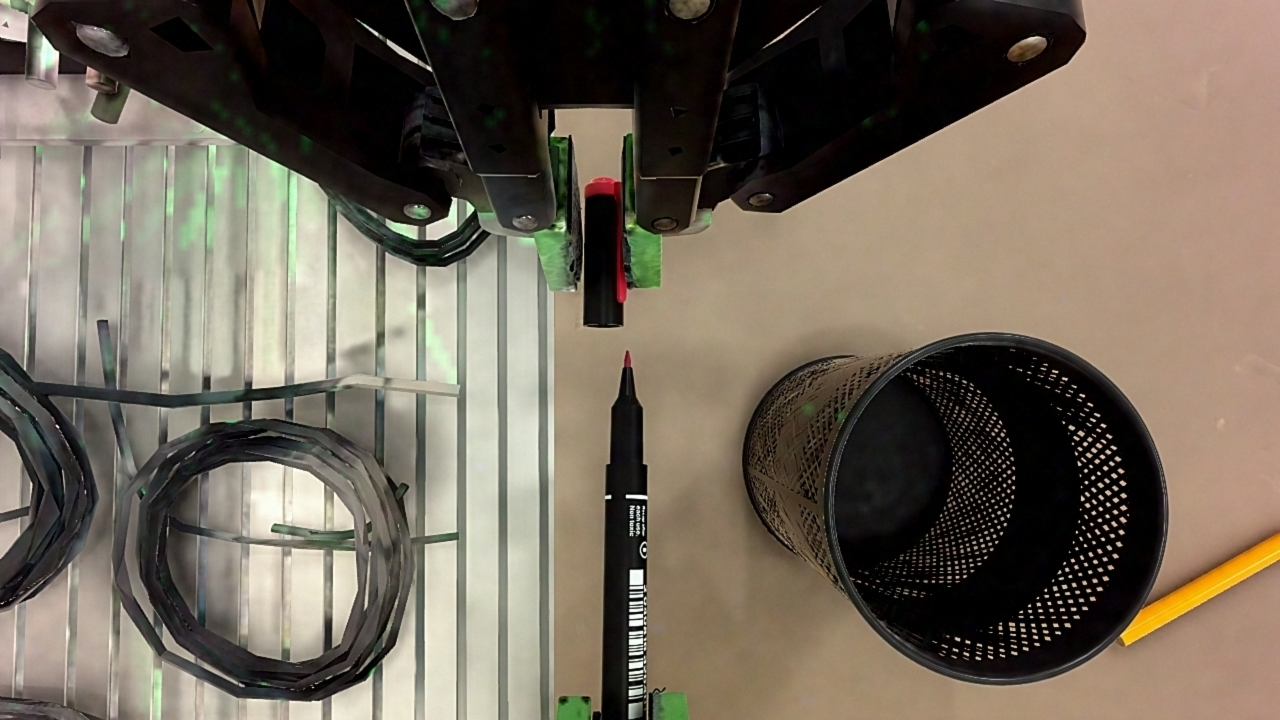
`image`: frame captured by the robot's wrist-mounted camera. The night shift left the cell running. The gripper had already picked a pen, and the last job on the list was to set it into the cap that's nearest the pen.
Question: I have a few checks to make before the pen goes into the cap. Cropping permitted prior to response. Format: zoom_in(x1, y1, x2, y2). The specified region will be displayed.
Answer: zoom_in(530, 280, 710, 460)
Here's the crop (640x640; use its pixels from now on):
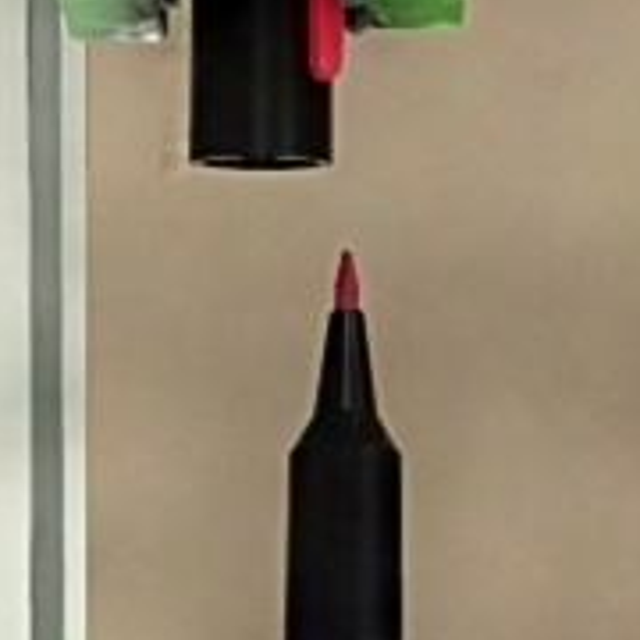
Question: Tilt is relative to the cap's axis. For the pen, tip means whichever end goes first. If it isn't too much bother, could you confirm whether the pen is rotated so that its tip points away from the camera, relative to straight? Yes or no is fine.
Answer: Yes
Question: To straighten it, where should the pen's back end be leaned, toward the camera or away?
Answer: It should be leaned away from the camera.
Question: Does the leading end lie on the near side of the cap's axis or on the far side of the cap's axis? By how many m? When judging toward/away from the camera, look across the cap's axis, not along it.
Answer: Can't tell exactly from this view: somewhere between 0.0050 m to the near side and 0.0060 m to the far side. A closer look or another angle would help.
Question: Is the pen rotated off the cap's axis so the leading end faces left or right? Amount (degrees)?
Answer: 1 degree right
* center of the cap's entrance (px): (261, 164)
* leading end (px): (347, 249)
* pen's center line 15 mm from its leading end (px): (345, 442)
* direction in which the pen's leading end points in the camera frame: [0.00, -0.96, 0.28]
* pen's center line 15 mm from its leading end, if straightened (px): (347, 446)
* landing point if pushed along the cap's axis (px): (347, 169)
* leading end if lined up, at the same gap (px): (260, 246)
